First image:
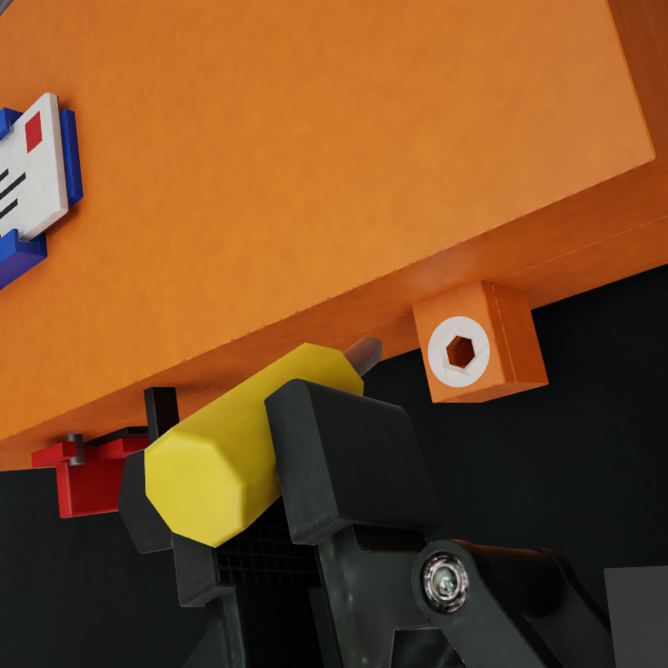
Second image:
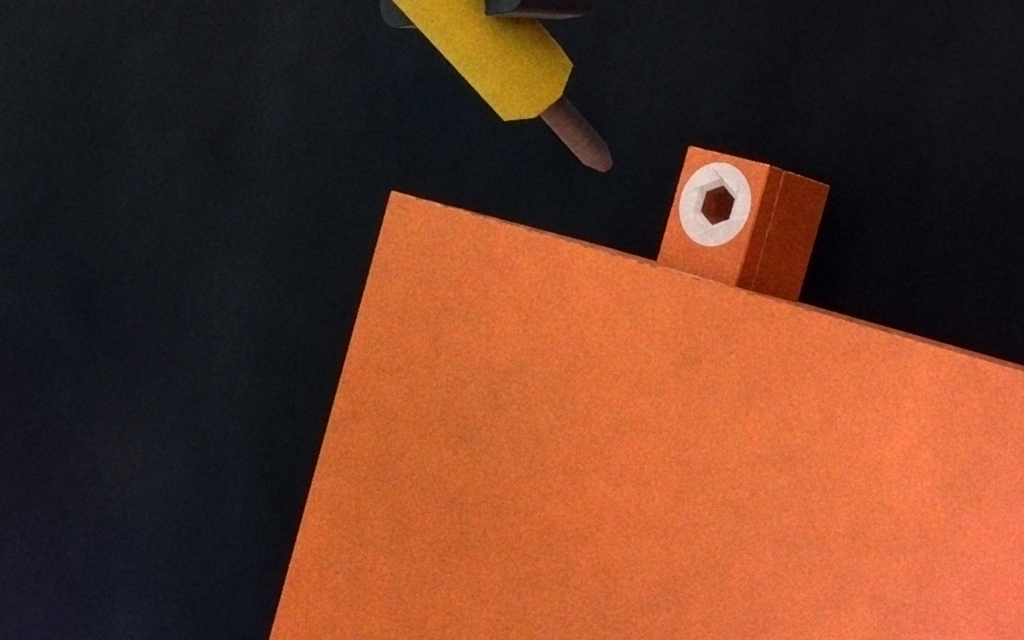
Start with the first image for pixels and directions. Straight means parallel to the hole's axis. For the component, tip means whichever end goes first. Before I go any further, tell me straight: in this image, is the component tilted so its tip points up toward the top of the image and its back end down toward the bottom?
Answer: Yes
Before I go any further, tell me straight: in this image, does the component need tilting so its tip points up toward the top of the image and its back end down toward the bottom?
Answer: No
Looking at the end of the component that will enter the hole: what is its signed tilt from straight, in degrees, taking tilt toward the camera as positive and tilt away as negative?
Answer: -16°
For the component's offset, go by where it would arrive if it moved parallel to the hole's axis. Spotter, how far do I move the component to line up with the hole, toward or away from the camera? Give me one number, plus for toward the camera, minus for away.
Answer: -1.9 mm
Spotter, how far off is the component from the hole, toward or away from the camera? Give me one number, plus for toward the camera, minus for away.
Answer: +1.9 mm
